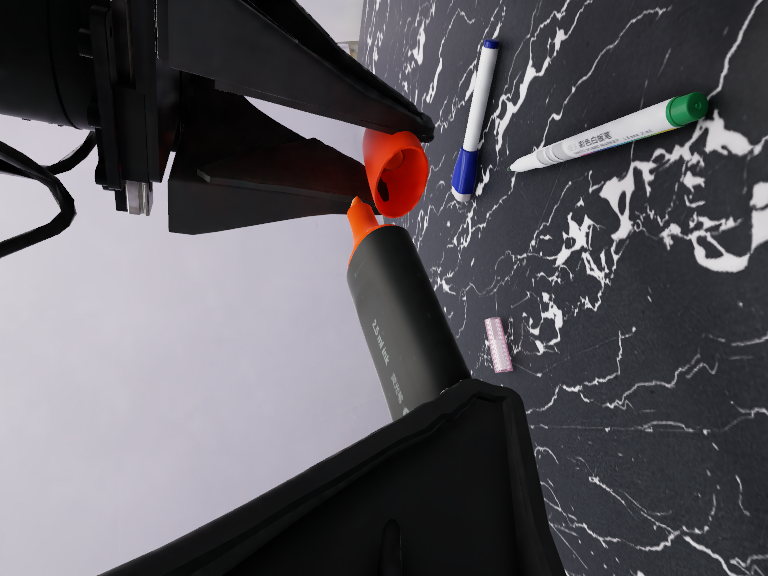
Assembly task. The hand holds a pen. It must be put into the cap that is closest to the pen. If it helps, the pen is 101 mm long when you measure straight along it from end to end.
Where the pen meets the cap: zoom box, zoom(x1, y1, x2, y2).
zoom(240, 90, 480, 330)
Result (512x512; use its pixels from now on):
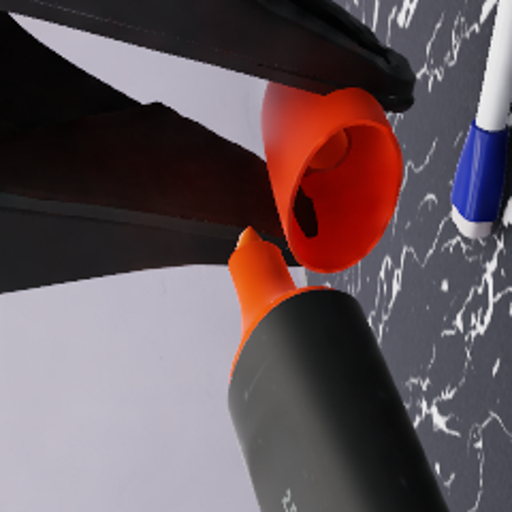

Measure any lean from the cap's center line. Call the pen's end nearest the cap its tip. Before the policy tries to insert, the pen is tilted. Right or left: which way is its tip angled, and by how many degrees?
Left, 4 degrees

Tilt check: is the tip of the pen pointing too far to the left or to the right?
left

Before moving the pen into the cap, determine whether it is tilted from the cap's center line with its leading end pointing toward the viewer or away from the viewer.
Toward

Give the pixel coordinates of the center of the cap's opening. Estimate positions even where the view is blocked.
(344, 201)

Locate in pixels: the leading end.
(243, 232)

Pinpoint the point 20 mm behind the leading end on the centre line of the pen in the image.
(279, 328)

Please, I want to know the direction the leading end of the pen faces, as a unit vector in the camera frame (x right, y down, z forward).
[-0.28, -0.76, 0.58]

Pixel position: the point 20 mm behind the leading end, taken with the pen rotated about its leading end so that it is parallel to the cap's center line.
(264, 316)

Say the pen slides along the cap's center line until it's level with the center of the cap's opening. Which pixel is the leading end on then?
(241, 221)

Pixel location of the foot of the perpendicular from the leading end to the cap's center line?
(348, 211)

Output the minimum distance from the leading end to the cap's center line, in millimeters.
15.8 mm

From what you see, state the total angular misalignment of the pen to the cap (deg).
9°
